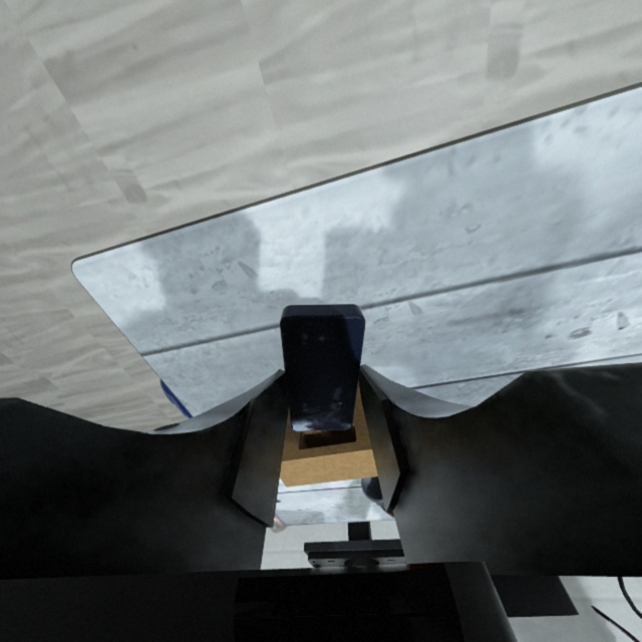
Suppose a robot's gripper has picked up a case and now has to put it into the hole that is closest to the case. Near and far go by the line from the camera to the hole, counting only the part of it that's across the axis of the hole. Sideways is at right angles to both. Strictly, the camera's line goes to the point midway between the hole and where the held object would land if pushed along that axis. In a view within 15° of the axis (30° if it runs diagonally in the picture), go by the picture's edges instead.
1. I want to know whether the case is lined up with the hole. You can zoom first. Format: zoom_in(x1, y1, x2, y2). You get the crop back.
zoom_in(220, 290, 430, 500)
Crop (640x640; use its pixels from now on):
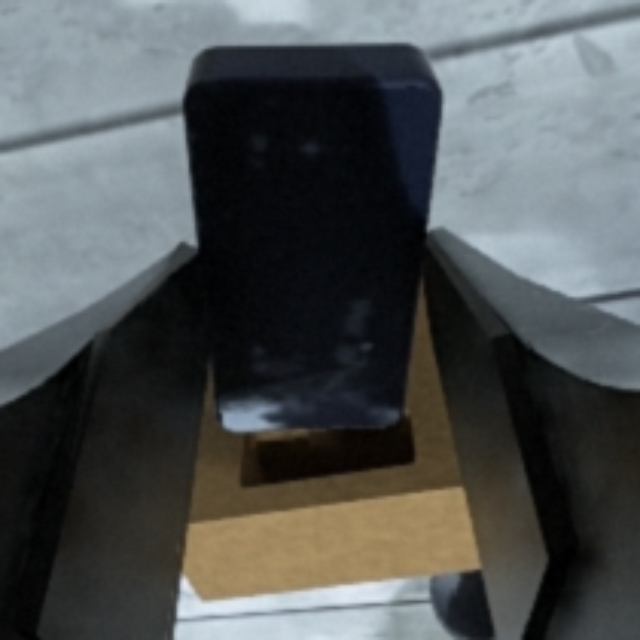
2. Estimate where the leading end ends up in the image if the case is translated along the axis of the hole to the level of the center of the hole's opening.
(326, 446)
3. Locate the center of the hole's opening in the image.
(325, 447)
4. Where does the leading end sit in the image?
(309, 405)
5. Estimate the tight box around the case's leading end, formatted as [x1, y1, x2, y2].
[222, 376, 397, 436]
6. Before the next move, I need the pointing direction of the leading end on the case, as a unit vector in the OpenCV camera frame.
[0.00, 0.86, 0.51]
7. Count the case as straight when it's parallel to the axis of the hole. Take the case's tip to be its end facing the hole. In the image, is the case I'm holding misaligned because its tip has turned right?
No
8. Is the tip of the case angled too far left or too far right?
Too far left
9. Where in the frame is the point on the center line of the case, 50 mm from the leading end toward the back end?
(310, 235)
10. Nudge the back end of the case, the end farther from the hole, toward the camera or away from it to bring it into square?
Away from it
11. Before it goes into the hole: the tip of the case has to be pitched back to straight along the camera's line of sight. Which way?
Toward the lens
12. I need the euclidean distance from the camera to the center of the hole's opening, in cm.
17.8 cm
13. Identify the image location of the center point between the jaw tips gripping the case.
(307, 232)
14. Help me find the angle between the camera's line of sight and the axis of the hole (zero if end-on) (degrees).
35°
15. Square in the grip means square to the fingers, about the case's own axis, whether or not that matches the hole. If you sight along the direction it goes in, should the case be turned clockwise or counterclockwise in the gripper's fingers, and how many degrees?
Clockwise, 2 degrees
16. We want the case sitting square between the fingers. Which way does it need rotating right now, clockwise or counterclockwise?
It needs rotating clockwise, by 2°.
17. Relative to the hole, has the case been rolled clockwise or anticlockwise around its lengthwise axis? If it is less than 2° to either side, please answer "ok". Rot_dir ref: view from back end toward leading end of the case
anticlockwise
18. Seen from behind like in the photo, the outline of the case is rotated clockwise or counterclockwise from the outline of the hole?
counterclockwise
